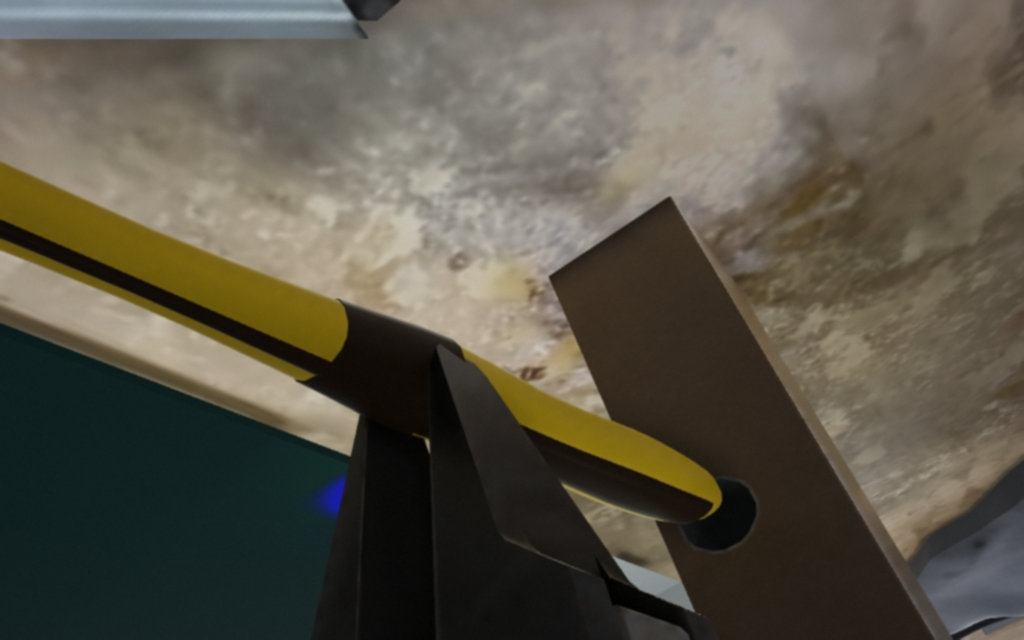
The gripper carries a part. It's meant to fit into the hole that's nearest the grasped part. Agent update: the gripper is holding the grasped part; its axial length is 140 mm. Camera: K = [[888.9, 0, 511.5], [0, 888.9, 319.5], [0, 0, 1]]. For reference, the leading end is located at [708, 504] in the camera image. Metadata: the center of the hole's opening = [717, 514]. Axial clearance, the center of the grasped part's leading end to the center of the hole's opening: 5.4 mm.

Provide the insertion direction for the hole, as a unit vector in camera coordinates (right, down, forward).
[0.52, 0.40, 0.76]

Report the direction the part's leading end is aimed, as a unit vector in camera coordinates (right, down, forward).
[0.62, 0.34, 0.70]

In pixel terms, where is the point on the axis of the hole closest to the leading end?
[706, 506]

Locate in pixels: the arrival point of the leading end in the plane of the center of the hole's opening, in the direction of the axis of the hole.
[719, 512]

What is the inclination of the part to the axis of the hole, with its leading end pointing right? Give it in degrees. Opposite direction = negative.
+7.4

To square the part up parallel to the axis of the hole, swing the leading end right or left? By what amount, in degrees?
Left, 7.4 degrees

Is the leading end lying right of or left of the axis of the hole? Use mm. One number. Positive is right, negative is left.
+0.3

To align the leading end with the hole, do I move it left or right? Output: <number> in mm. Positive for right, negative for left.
-0.3

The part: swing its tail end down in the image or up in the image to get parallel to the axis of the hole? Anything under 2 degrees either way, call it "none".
none
